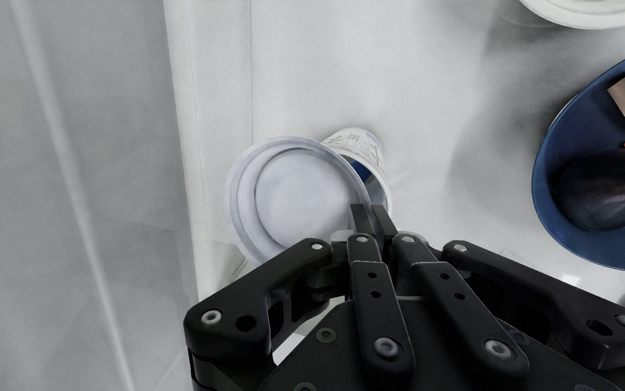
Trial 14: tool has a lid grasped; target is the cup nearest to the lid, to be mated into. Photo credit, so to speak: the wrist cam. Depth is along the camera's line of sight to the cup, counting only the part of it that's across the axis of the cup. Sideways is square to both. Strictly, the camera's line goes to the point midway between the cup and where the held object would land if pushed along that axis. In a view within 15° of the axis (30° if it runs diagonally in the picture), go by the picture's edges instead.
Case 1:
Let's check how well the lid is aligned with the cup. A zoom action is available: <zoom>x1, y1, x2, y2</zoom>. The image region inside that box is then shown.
<zoom>130, 30, 440, 340</zoom>
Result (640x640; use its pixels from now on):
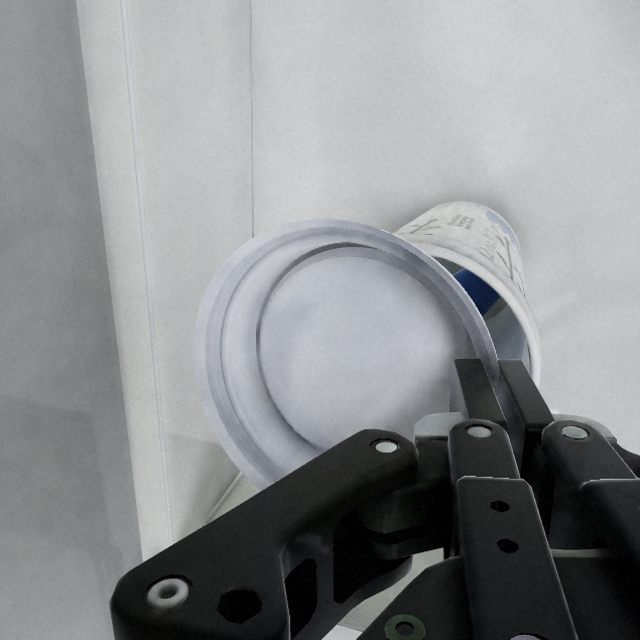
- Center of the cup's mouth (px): (411, 363)
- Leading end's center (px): (362, 362)
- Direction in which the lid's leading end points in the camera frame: [0.34, -0.30, 0.89]
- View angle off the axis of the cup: 30°
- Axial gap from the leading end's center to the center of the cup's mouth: 37 mm
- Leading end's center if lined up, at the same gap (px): (386, 416)
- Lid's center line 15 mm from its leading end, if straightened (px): (347, 386)
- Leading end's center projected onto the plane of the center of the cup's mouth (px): (391, 315)
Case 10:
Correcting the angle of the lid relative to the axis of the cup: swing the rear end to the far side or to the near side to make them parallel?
Far side
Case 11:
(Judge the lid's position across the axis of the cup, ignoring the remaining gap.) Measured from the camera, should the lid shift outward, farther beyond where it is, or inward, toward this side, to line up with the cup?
Outward
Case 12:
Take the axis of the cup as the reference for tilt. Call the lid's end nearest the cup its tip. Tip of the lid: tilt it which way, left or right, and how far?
7° to the left
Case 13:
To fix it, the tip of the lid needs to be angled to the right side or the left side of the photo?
It needs to be angled to the left side.
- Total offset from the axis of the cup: 20 mm
